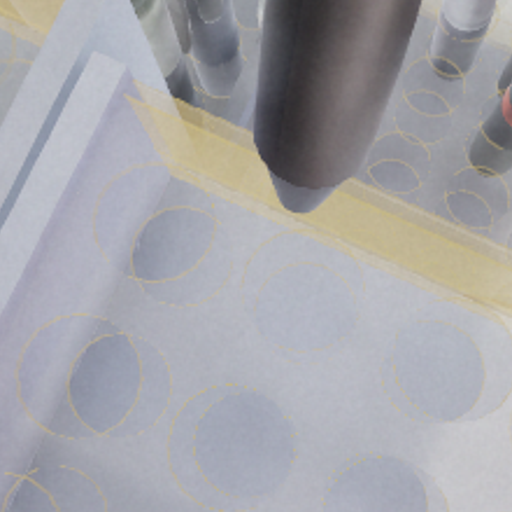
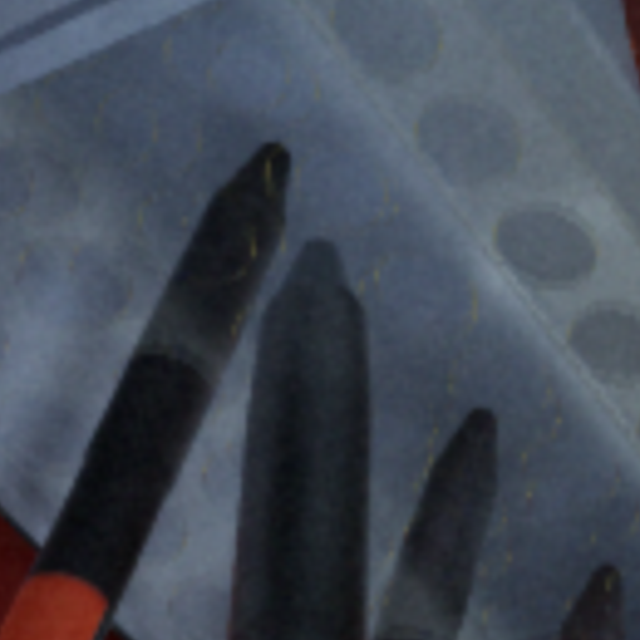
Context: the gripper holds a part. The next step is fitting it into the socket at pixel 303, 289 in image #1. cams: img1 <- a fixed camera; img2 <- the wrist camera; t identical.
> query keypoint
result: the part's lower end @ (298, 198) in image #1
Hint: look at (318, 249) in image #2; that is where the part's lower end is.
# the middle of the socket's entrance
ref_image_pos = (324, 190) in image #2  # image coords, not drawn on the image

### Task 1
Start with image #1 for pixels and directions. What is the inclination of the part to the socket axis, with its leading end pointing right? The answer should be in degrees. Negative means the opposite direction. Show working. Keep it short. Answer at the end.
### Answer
Leading end at (298, 198)
30 mm back along its center line: (335, 30)
If it were straight, that would be at (296, 117)
The difference has a component of 38.8 px right
At about 13.89 px/mm, that's 38.8 / 13.89 = 2.8 mm
Its back end leans asin(2.8 / 30) = 5° that way, so its leading end points left
Final answer: -5
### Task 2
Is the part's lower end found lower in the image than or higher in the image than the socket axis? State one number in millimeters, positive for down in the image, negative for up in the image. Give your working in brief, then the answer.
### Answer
Leading end at (298, 198), socket at (303, 289)
Gap along the axis ≈ 15.5 mm
Pushed straight in, it lands at (299, 226)
Its miss has a component of 62.2 px up in the image
Scale that way ≈ 9.56 px/mm
Offset = 62.2 / 9.56 = 6.5 mm
Final answer: -6.5
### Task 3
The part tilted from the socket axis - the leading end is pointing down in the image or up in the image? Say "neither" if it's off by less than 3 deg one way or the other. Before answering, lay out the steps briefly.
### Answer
Leading end at (298, 198)
30 mm back along its center line: (335, 30)
If it were straight, that would be at (296, 117)
The difference has a component of 90.9 px up in the image
At about 13.4 px/mm, that's 90.9 / 13.4 = 6.8 mm
Its back end leans asin(6.8 / 30) = 13° that way, so its leading end points down in the image
Final answer: down
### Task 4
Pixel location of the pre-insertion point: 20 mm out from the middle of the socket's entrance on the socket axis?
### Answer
(302, 261)
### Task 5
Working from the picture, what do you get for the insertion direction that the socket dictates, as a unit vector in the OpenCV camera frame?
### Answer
[-0.01, 0.24, 0.97]
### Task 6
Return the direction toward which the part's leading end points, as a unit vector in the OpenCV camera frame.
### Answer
[-0.10, 0.45, 0.89]
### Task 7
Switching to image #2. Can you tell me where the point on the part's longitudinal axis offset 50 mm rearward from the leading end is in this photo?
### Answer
(299, 596)
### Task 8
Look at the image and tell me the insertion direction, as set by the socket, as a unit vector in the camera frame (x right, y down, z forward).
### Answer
[0.17, -0.65, 0.74]
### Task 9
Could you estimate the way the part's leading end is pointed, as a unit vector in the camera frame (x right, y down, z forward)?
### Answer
[-0.04, -0.55, 0.84]
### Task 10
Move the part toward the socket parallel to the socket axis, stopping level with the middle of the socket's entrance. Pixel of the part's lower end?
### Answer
(352, 150)
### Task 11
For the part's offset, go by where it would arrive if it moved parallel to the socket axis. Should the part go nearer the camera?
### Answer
No
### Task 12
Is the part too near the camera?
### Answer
Yes
